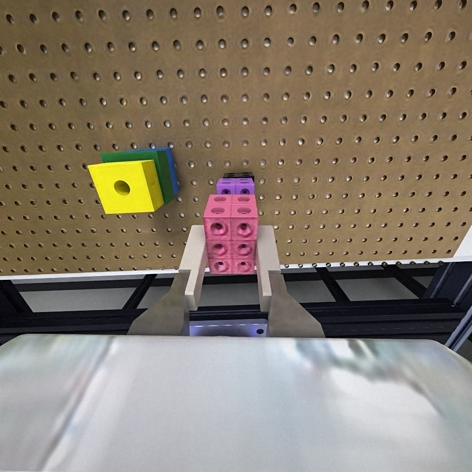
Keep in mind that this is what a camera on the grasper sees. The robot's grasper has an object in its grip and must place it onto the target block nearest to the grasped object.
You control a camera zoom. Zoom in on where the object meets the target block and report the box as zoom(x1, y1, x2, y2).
zoom(180, 150, 290, 260)
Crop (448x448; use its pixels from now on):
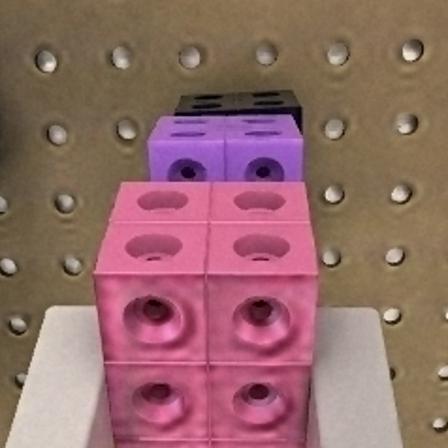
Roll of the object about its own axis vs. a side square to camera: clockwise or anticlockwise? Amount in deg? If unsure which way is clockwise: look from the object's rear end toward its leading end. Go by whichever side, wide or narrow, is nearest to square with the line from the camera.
4° anticlockwise
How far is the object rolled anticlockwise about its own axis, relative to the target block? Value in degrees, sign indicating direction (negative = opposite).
-1
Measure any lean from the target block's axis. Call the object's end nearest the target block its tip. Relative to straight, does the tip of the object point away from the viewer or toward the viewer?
toward
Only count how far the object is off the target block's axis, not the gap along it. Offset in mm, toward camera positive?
-2.4 mm
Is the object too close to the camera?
No.
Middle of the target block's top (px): [226, 248]
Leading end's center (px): [214, 296]
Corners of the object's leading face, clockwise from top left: [120, 180], [304, 181], [292, 392], [140, 391]
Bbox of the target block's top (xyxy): [145, 137, 304, 346]
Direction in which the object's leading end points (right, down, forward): [0.02, -0.59, 0.81]
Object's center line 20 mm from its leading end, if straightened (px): [212, 330]
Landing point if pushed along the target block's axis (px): [216, 256]
